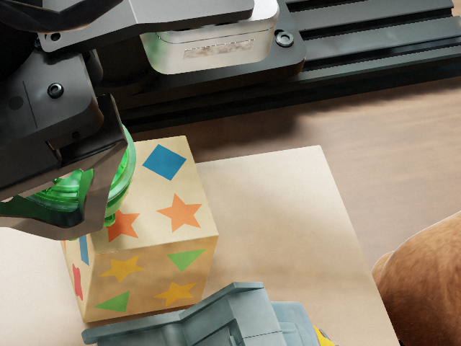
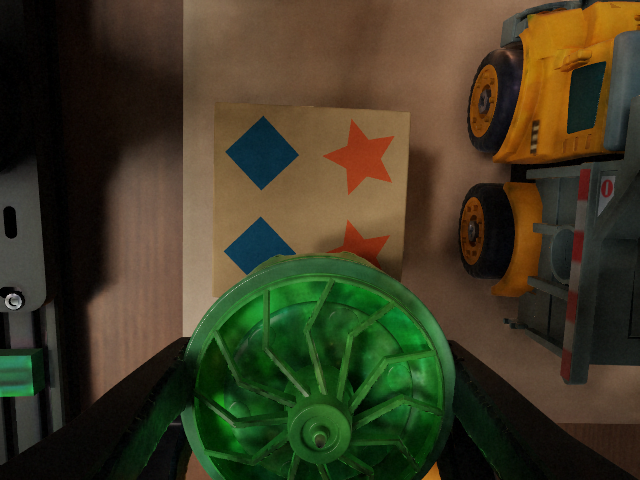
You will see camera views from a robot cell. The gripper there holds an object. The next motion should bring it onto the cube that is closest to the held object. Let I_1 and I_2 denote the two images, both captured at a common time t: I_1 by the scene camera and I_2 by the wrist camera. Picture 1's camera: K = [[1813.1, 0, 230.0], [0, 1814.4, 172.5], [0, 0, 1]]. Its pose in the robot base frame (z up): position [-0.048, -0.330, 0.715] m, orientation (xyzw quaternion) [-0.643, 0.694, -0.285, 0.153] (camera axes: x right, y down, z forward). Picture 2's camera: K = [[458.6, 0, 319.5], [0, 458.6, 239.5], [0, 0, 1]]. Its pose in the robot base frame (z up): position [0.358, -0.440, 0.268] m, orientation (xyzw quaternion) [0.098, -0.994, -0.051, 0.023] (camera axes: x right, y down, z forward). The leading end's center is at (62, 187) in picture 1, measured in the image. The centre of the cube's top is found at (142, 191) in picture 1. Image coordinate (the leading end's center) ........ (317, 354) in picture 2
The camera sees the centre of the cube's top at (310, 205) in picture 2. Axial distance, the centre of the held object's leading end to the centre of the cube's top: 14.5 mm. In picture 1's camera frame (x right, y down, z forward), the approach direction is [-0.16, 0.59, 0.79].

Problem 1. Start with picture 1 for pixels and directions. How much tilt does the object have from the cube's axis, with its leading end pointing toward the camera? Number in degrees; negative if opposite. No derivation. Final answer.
1

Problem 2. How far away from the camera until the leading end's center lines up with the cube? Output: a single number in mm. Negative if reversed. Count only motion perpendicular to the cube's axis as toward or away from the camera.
14.9

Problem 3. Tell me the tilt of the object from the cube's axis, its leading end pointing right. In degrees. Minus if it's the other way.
1

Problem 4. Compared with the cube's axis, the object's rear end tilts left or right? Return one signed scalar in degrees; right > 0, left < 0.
-1

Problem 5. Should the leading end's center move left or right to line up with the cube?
Right

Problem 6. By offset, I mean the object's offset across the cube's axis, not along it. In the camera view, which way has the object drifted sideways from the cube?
To the left
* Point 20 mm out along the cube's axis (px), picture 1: (148, 160)
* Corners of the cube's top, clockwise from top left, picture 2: (212, 99), (413, 109), (402, 305), (209, 299)
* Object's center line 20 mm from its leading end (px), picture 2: (318, 393)
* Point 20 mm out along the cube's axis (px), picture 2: (311, 208)
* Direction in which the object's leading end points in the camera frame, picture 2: [-0.02, -0.12, 0.99]
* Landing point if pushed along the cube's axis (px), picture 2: (315, 334)
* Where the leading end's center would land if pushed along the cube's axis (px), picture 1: (59, 209)

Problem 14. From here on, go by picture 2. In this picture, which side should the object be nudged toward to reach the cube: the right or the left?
It should be nudged toward the left.

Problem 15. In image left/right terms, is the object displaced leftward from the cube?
No
